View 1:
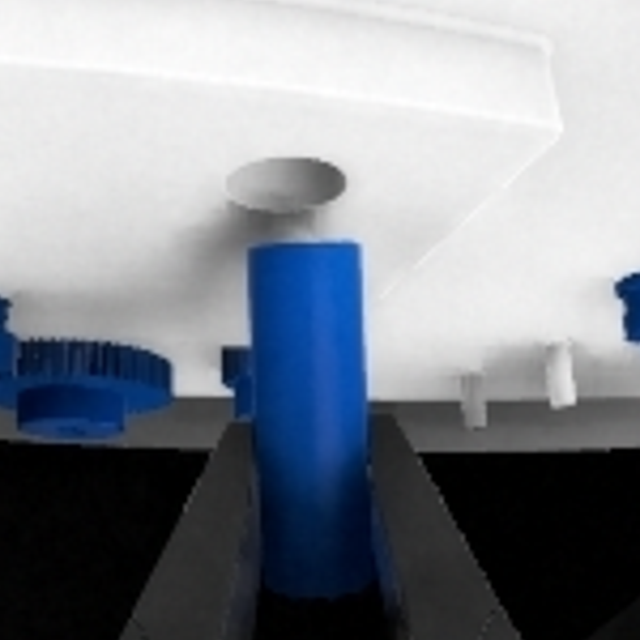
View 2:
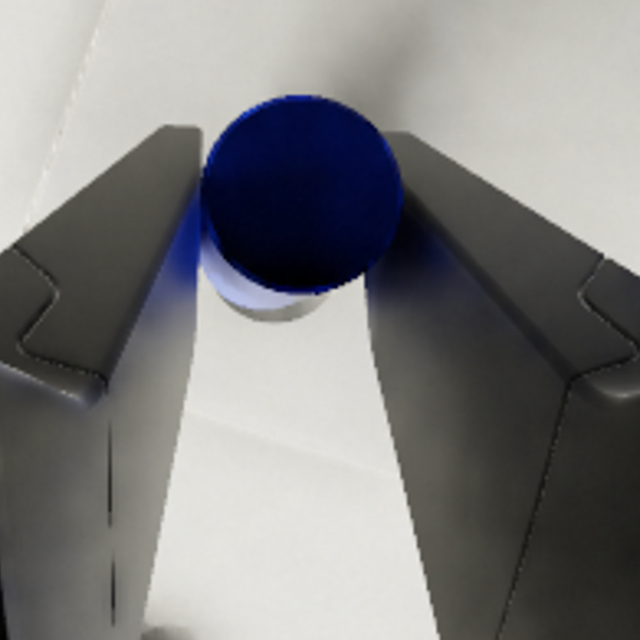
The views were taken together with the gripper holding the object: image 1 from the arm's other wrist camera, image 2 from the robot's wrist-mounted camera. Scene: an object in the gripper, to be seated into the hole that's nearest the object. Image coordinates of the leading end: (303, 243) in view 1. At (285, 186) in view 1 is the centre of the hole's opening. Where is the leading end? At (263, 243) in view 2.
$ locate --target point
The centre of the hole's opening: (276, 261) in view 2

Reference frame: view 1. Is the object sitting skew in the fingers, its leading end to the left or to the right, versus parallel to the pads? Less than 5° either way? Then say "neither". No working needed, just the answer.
neither
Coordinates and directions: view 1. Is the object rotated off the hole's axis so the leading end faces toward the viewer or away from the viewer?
toward
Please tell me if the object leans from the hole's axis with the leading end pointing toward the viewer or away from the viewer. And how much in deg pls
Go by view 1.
21° toward
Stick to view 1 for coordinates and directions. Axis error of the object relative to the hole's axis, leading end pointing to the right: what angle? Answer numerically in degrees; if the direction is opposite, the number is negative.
0
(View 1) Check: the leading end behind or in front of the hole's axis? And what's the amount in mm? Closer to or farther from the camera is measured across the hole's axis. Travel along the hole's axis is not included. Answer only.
4 mm behind
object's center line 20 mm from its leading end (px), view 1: (309, 386)
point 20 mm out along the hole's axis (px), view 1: (290, 325)
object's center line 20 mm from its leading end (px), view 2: (275, 228)
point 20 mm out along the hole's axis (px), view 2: (284, 313)
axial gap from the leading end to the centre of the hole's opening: 7 mm
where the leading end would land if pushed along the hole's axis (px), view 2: (261, 228)
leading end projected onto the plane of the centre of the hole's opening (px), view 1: (301, 198)
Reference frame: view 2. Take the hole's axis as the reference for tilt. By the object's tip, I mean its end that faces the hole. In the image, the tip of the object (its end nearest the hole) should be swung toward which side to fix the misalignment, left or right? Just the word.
right
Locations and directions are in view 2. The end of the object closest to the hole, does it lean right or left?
It leans left.
